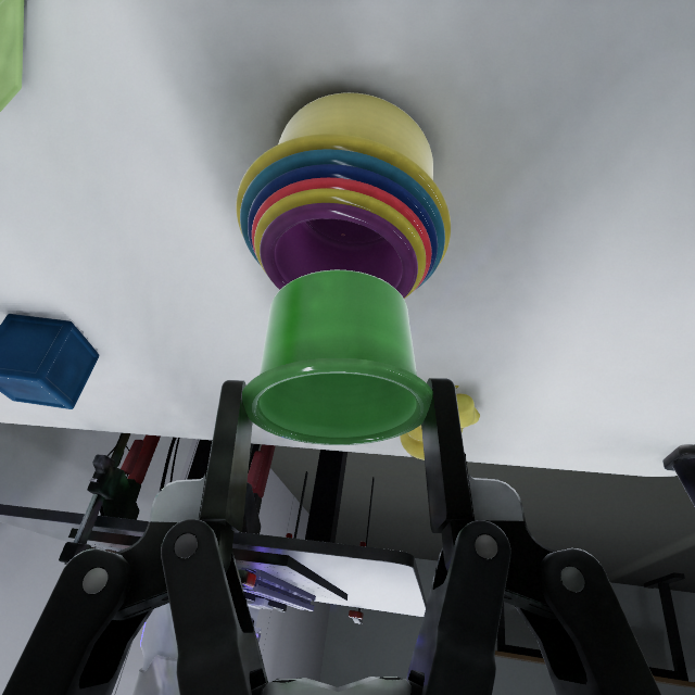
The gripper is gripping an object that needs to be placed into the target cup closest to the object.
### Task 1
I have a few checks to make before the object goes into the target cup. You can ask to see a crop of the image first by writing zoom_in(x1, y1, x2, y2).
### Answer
zoom_in(190, 100, 530, 440)
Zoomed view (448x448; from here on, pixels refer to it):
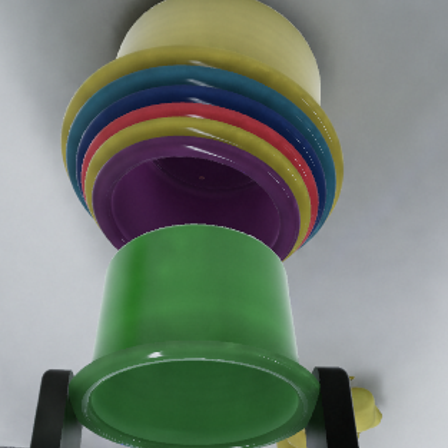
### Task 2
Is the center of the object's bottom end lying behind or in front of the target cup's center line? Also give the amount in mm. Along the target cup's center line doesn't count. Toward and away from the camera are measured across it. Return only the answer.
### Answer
9 mm in front
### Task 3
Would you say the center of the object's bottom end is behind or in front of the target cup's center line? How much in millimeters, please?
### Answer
9 mm in front
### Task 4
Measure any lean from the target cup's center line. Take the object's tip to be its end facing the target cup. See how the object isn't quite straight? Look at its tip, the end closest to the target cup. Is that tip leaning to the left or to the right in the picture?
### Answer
Left
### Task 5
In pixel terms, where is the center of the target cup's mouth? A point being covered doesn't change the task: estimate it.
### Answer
[194, 225]
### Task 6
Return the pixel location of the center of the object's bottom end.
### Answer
[196, 277]
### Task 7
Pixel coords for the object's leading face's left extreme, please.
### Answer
[110, 270]
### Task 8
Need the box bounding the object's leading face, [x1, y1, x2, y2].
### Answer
[110, 219, 282, 323]
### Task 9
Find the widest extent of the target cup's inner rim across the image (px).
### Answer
175
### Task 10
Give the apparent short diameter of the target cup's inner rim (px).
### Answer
116
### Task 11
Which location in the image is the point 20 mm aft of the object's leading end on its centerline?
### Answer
[195, 346]
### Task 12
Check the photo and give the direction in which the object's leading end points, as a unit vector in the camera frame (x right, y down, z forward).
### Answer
[0.00, -0.85, 0.53]
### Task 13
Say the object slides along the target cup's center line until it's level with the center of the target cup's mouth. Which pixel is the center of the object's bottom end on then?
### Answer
[209, 205]
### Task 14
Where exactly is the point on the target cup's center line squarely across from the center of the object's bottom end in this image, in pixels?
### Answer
[180, 295]
